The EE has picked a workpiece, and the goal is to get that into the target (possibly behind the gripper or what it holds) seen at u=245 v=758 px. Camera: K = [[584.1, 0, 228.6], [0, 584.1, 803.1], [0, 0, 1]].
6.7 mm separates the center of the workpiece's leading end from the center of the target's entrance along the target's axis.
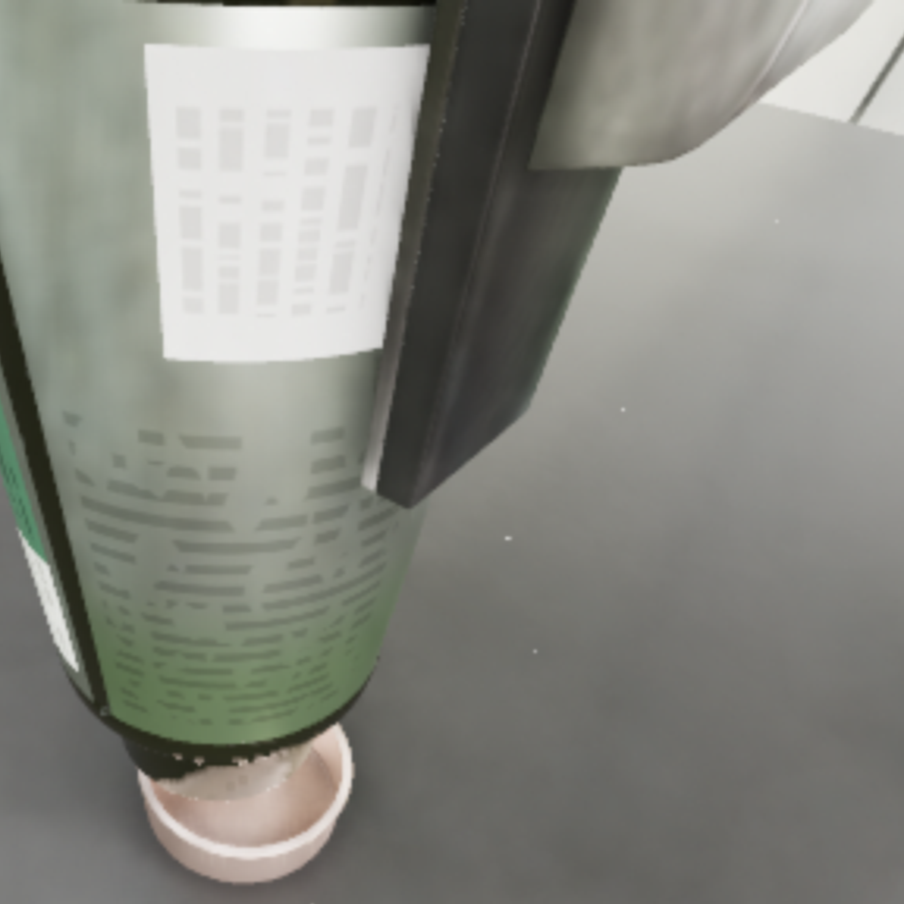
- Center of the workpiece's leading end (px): (218, 717)
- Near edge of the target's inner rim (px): (240, 848)
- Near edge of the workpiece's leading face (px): (211, 801)
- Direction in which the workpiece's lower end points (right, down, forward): [-0.02, 0.50, 0.87]
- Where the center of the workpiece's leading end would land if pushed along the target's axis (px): (218, 733)

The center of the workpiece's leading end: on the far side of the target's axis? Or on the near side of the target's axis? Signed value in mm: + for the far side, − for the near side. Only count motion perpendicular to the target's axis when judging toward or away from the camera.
+7.0

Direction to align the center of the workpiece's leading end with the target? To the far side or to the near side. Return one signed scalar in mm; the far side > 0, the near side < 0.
-7.0

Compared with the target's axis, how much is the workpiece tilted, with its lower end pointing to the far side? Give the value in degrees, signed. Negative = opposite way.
-1.1
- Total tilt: 1.3°
